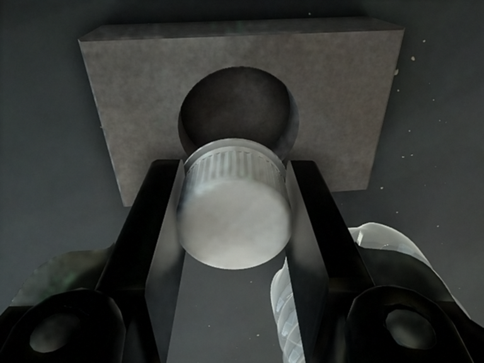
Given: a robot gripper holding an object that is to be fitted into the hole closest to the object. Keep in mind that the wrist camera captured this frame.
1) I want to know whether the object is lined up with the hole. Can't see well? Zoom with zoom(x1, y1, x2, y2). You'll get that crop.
zoom(60, 0, 360, 300)
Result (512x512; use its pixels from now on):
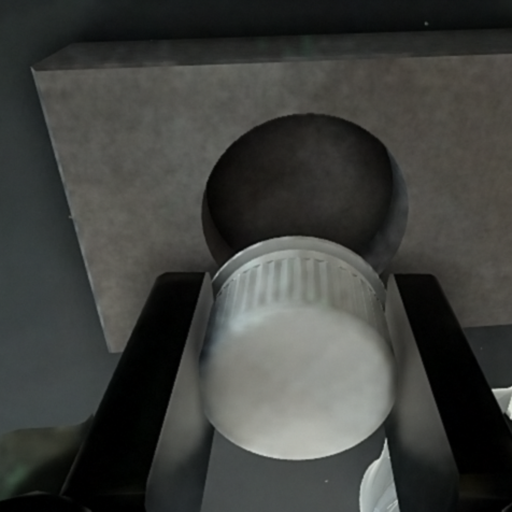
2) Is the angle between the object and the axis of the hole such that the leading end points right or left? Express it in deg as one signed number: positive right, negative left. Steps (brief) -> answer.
Leading end at [297, 318]
10 mm back along its center line: [297, 361]
If it were straight, that would be at [302, 360]
The difference has a component of 5.4 px left
At about 7.54 px/mm, that's 5.4 / 7.54 = 0.7 mm
Its back end leans asin(0.7 / 10) = 4° that way, so its leading end points right
=> 4
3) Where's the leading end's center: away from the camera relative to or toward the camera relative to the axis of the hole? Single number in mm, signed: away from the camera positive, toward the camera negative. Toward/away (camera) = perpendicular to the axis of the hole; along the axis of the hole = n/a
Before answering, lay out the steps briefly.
Leading end at [297, 318], hole at [306, 219]
Gap along the axis ≈ 3.1 mm
Pushed straight in, it lands at [295, 307]
Its miss has a component of 84.1 px away from the camera
Scale that way ≈ 6.04 px/mm
Offset = 84.1 / 6.04 = 13.9 mm
=> 13.9
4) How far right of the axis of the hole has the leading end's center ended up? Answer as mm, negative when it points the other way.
-3.7
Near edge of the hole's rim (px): [290, 114]
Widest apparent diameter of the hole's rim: 208 px
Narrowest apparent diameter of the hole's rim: 191 px
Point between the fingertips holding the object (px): [297, 328]
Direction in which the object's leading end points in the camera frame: [-0.02, -0.55, 0.83]
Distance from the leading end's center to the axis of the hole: 14.4 mm
